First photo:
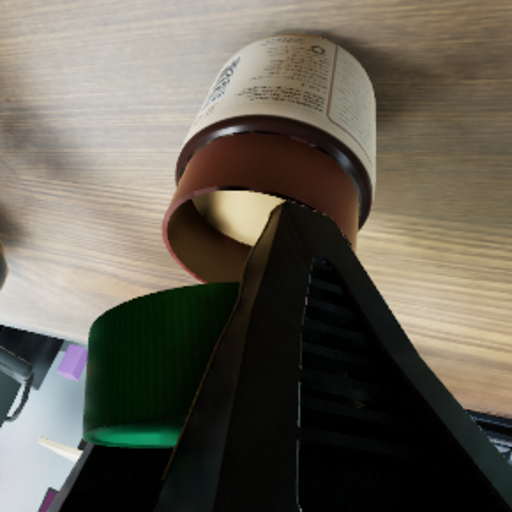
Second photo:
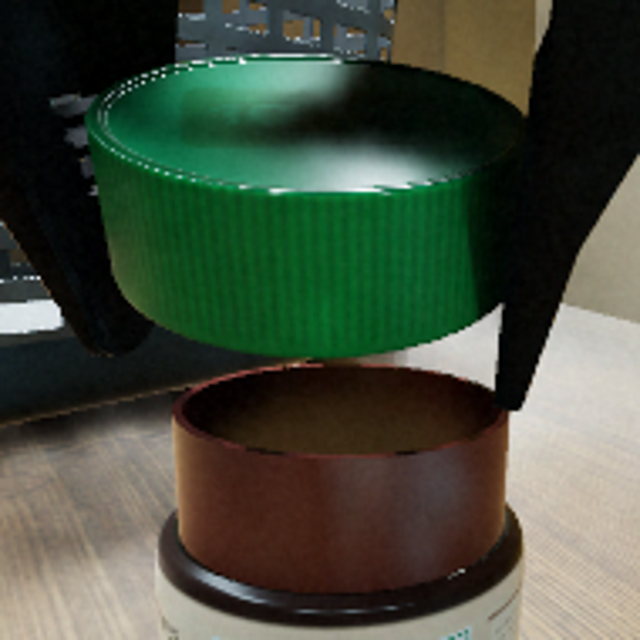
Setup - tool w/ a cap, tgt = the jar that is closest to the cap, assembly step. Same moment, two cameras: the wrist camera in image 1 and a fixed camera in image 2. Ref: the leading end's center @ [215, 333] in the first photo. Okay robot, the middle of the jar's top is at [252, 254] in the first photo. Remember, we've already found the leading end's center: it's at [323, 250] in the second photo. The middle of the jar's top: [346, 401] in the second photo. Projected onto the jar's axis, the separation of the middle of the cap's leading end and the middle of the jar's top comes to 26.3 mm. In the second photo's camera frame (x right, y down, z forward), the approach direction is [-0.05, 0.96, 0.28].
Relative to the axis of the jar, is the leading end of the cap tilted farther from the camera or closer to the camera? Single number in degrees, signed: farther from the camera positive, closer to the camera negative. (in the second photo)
20.8
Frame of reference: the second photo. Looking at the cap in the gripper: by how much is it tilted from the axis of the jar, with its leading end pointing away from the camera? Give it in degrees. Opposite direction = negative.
20.8
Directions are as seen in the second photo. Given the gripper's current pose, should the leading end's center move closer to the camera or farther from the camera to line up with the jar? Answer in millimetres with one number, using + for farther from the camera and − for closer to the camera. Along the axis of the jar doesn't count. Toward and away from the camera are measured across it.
-3.8
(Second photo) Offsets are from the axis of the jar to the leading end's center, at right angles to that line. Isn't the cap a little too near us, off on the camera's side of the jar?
No
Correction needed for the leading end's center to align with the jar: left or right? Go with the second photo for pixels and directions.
Right
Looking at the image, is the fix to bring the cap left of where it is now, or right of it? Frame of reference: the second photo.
The fix is to bring it right.
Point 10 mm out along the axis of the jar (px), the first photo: [245, 282]
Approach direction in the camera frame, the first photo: [0.29, -0.74, 0.61]
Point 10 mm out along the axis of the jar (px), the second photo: [346, 346]
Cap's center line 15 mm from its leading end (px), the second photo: [320, 166]
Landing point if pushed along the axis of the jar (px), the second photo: [324, 395]
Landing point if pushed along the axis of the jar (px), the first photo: [237, 257]
